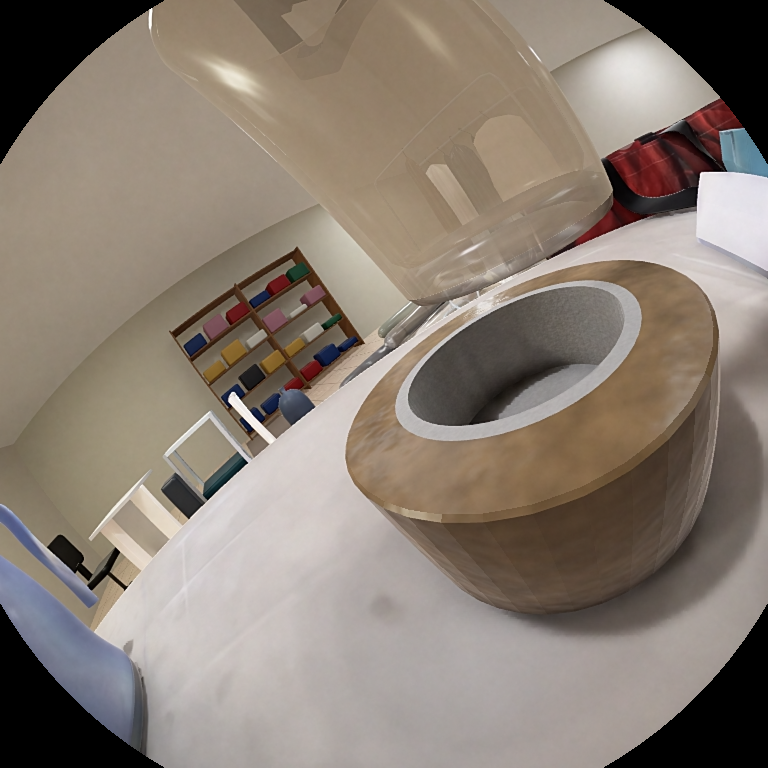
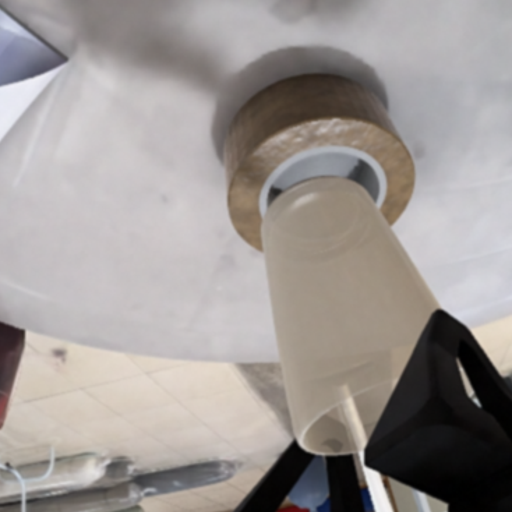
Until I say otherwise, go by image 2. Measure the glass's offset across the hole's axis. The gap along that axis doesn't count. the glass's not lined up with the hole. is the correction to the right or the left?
to the right
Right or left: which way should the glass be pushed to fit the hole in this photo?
It should be pushed to the right.
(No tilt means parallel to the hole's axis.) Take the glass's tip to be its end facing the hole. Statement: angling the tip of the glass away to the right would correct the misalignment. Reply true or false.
true
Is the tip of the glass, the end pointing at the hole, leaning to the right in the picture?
No
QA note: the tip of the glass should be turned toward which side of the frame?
Right
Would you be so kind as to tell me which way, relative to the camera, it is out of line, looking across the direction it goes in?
Toward the camera
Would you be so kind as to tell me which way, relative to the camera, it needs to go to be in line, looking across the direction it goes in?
Away from the camera
